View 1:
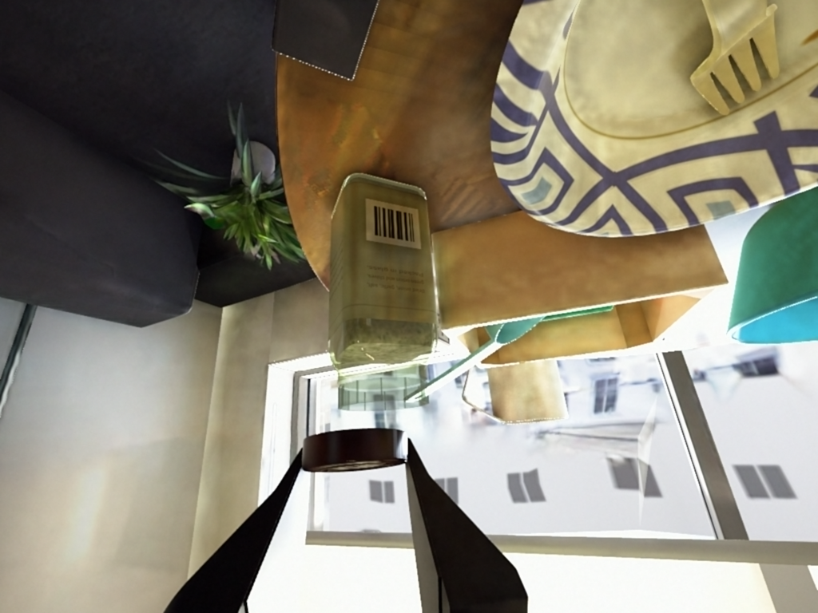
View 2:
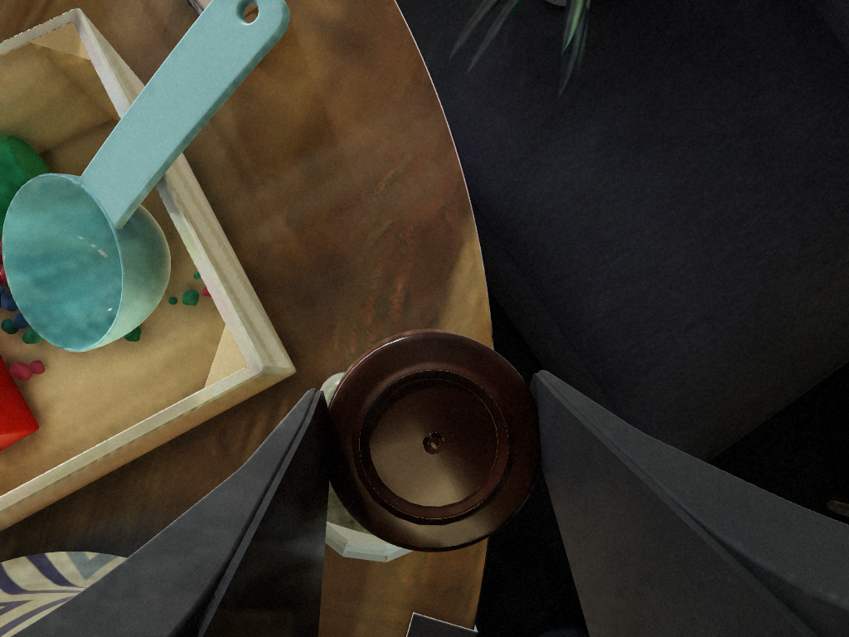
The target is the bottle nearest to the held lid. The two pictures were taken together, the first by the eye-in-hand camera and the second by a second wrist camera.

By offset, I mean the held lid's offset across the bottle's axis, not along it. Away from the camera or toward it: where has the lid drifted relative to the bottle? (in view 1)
Away from it

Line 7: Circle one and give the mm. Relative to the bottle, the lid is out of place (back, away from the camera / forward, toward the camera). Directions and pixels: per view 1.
Back, away from the camera, 11 mm

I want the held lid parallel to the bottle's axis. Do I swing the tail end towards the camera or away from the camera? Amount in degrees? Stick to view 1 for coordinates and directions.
Away, 7°
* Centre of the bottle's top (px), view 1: x=383, y=406
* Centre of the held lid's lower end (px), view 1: x=356, y=437
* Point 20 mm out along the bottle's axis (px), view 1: x=385, y=456
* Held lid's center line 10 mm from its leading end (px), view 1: x=356, y=461
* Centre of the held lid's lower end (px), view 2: x=430, y=431
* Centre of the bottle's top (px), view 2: x=376, y=476
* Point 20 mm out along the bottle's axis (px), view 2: x=374, y=492
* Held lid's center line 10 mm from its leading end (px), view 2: x=432, y=441
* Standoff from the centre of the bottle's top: 12 mm
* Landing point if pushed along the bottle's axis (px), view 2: x=426, y=426
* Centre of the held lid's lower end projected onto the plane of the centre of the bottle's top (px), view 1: x=355, y=410

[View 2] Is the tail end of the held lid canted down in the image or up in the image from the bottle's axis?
Down

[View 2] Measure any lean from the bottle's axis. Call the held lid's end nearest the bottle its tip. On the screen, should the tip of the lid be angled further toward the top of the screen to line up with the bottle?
No
